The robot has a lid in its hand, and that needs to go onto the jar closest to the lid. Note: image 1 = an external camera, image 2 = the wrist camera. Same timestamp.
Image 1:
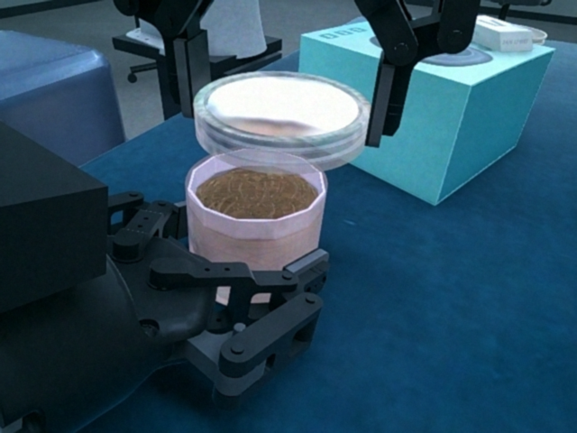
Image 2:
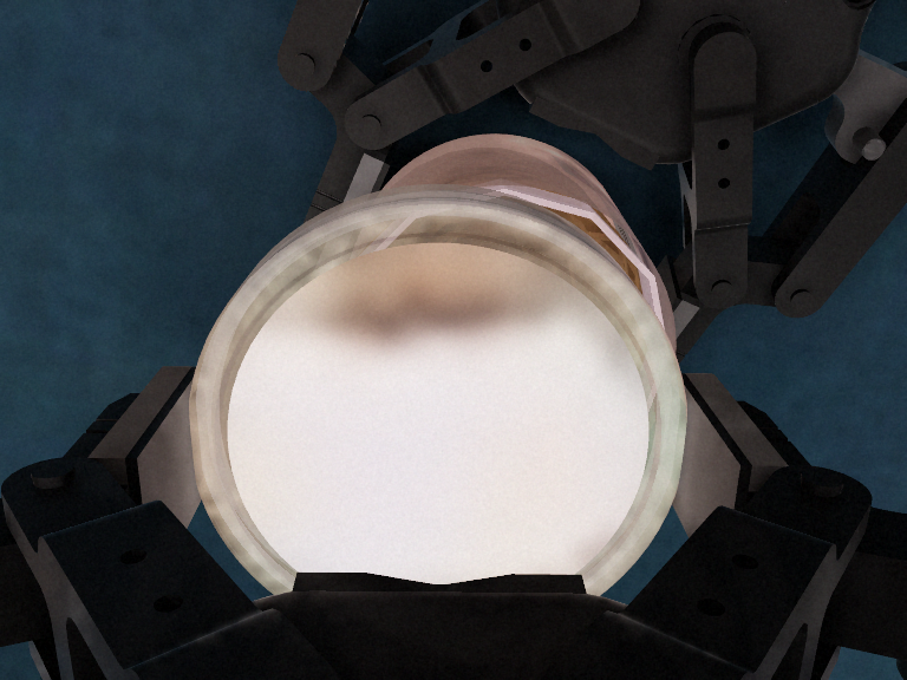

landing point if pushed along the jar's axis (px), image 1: (279, 188)
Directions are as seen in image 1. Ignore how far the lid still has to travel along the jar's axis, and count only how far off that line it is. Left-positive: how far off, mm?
-11.3 mm
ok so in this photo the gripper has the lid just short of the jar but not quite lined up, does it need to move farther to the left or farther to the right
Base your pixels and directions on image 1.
farther to the left
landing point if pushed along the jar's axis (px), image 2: (437, 342)
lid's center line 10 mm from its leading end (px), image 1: (283, 110)
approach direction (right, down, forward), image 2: [-0.02, -0.37, 0.93]
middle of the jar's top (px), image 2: (494, 358)
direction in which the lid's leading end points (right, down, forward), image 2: [-0.02, -0.35, 0.94]
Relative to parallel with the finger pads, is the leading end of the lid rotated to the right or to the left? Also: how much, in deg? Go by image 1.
0.0°
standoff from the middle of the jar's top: 34.2 mm
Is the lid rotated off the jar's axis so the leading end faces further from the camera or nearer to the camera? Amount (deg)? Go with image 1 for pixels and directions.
1.1° further
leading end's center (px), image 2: (439, 411)
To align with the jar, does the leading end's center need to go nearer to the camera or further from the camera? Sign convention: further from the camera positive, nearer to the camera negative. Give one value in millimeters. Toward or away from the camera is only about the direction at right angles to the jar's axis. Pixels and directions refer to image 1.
7.0
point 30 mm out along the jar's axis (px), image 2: (505, 420)
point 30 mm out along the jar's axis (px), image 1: (259, 130)
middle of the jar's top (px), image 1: (259, 180)
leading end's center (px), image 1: (282, 129)
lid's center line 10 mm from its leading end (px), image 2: (439, 436)
